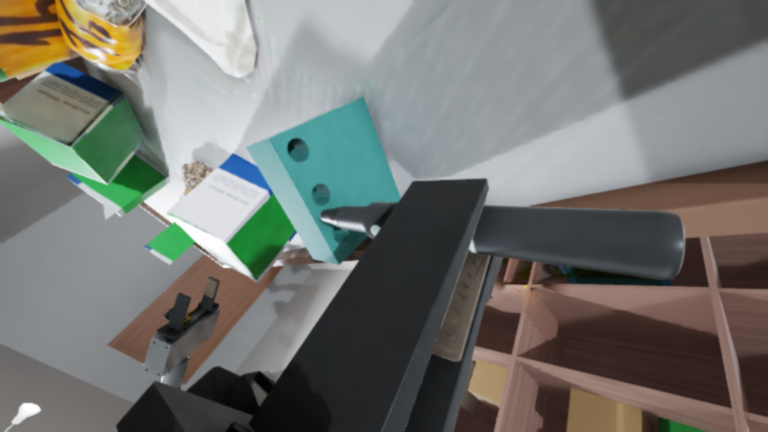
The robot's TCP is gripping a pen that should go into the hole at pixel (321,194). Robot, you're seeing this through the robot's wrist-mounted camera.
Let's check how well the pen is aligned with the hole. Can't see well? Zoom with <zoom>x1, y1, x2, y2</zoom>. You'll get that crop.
<zoom>250, 170, 370, 290</zoom>
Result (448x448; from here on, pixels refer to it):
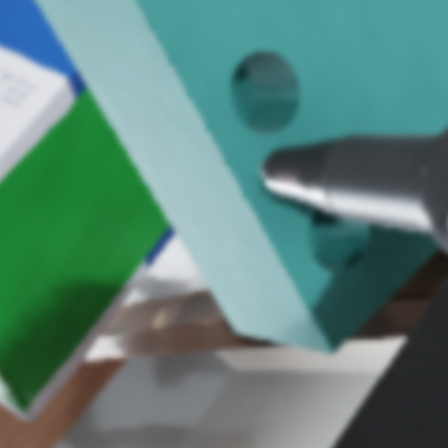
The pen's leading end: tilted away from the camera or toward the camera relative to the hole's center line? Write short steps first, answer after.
Leading end at (264, 168)
30 mm back along its center line: (429, 183)
If it were straight, that would be at (417, 174)
The difference has a component of 11.5 px away from the camera
At about 6.15 px/mm, that's 11.5 / 6.15 = 1.9 mm
Its rear end leans asin(1.9 / 30) = 4° that way, so its leading end points toward the camera
=> toward
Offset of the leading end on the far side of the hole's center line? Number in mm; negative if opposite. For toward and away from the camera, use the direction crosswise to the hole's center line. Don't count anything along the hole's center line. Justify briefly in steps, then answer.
Leading end at (264, 168), hole at (266, 92)
Gap along the axis ≈ 10.3 mm
Pushed straight in, it lands at (221, 167)
Its miss has a component of 46.6 px toward the camera
Scale that way ≈ 5.85 px/mm
Offset = 46.6 / 5.85 = 8.0 mm
=> -8.0
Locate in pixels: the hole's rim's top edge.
(265, 50)
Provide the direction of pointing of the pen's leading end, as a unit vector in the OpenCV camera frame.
[-0.79, -0.06, 0.61]
